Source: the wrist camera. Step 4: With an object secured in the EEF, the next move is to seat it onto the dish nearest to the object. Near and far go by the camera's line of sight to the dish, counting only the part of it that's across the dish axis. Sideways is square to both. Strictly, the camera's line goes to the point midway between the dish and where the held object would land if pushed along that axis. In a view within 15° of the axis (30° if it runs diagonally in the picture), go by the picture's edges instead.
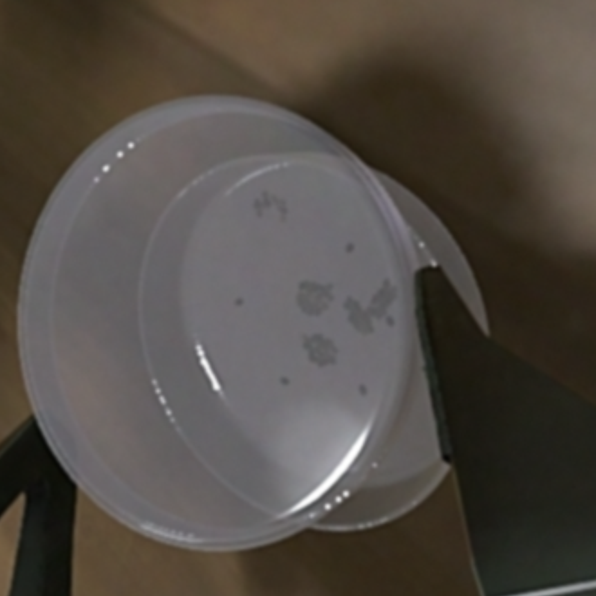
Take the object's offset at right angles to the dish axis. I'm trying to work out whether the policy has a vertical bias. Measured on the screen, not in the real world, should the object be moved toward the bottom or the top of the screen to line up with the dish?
Bottom

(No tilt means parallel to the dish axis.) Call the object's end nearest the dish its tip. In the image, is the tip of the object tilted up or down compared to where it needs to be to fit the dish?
down

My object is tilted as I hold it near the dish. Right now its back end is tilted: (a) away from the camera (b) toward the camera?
b
